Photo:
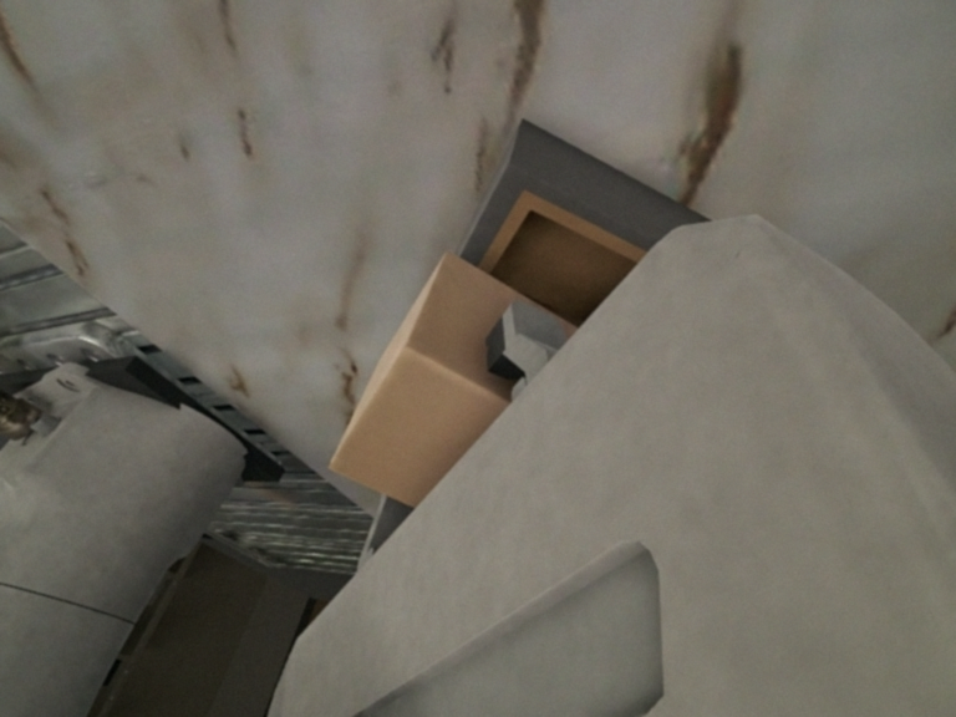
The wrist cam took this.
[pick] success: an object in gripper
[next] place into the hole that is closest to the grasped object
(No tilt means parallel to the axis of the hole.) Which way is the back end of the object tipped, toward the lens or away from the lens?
Toward the lens

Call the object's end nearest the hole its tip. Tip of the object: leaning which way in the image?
Left

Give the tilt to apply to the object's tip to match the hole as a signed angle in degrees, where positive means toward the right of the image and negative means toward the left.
+3°

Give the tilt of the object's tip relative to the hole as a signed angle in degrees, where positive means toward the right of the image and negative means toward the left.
-3°

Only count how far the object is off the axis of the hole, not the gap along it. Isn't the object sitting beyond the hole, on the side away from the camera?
Yes

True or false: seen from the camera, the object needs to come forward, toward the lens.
True

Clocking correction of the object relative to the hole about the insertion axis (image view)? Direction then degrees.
CCW 5 deg

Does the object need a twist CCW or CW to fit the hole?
It needs a 5° twist CCW.

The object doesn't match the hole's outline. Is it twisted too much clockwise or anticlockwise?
clockwise

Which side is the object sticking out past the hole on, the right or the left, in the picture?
left
